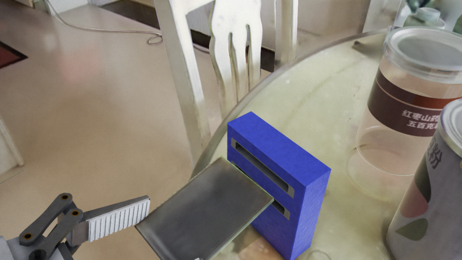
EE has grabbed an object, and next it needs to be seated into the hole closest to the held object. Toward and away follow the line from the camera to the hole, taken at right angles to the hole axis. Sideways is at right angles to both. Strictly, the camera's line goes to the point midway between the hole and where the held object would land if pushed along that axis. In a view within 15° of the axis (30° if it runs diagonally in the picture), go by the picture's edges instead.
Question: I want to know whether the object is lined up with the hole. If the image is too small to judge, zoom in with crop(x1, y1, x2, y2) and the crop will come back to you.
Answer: crop(90, 10, 340, 260)
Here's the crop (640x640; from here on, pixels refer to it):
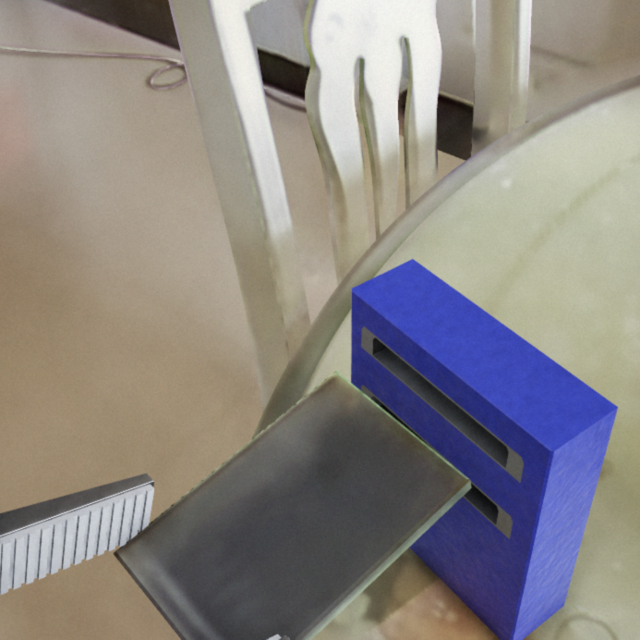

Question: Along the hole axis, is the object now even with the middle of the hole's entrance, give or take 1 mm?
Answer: no

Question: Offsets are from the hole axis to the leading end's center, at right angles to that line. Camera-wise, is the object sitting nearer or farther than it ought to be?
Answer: farther

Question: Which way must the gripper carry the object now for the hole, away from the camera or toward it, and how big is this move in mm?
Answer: Toward the camera, 2 mm.
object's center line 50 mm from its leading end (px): (295, 516)
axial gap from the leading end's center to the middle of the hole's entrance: 18 mm

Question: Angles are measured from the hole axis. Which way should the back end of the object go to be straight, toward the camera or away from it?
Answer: Toward the camera, by 9°.

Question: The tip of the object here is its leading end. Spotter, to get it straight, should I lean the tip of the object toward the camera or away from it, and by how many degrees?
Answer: Away from the camera, 9°
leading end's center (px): (399, 425)
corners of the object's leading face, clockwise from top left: (335, 368), (470, 478), (471, 487), (338, 378)
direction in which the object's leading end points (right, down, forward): [0.73, -0.58, 0.36]

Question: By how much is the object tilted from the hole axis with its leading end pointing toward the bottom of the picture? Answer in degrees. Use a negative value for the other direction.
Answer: -10

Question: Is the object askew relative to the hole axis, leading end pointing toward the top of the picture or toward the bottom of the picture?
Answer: up
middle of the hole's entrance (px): (435, 398)
